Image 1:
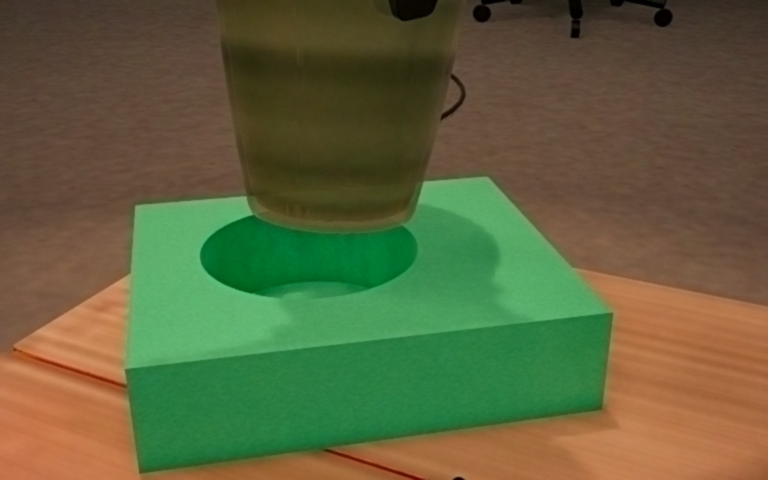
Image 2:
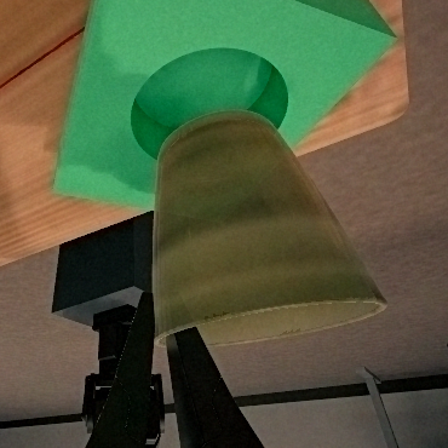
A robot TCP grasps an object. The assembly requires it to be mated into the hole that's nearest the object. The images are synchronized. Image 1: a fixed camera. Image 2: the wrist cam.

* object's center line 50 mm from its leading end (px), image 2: [241, 247]
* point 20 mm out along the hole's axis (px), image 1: [307, 189]
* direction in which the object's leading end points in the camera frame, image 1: [-0.06, 0.96, 0.27]
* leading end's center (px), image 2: [214, 147]
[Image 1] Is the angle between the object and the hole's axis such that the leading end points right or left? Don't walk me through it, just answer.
left
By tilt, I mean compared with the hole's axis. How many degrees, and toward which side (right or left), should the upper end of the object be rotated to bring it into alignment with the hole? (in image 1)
4° to the left
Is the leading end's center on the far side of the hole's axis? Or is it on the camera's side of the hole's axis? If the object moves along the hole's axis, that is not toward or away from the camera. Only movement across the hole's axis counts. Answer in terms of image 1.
far side
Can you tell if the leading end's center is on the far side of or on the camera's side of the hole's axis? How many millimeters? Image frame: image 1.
far side, 8 mm
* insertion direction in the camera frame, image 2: [0.00, -0.82, 0.58]
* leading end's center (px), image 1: [331, 213]
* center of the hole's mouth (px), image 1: [309, 247]
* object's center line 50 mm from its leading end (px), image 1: [338, 59]
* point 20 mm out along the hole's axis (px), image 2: [212, 150]
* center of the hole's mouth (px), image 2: [207, 119]
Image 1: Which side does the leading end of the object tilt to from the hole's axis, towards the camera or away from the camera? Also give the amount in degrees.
towards, 9°
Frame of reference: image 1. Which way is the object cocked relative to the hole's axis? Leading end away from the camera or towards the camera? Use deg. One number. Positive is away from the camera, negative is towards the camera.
-9
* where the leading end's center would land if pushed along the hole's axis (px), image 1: [332, 236]
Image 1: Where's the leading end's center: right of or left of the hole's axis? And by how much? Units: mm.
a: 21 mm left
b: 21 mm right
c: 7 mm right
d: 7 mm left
c
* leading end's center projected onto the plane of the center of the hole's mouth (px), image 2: [212, 135]
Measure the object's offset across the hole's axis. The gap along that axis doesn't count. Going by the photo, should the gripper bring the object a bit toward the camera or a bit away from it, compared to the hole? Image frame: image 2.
A bit toward the camera, 11 mm.
